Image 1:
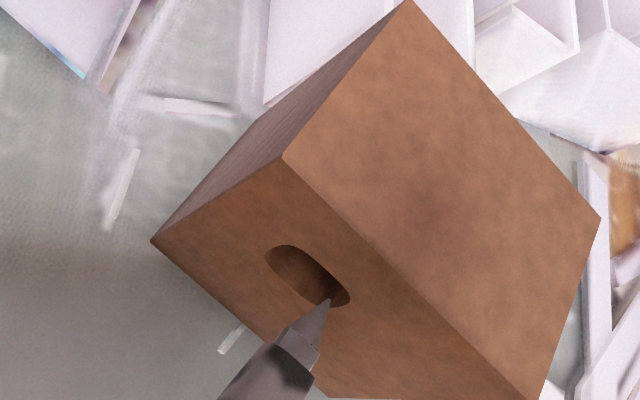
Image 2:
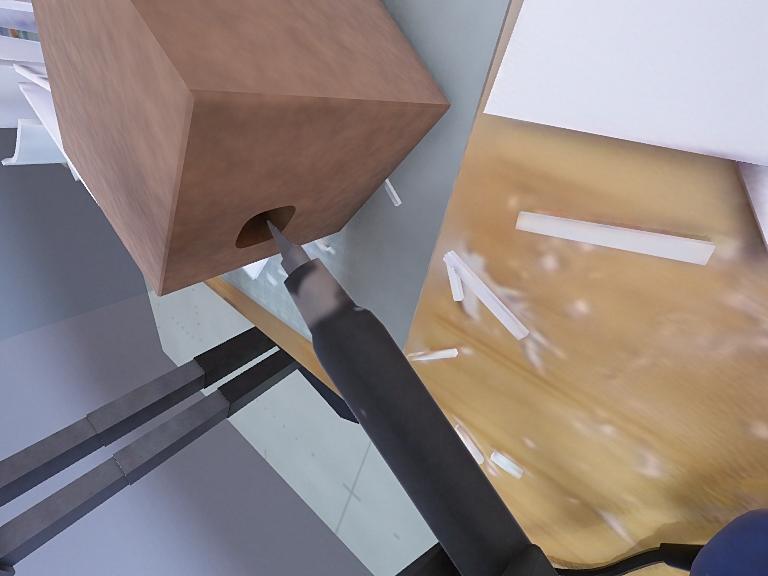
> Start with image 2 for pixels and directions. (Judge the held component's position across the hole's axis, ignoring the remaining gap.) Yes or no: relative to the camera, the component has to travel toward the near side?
No

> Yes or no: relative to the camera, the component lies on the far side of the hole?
No

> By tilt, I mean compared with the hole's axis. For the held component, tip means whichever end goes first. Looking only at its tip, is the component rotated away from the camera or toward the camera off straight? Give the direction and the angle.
Toward the camera, 2°

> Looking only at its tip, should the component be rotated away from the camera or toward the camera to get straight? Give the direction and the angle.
Away from the camera, 2°

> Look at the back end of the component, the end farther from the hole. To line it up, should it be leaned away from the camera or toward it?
Toward it
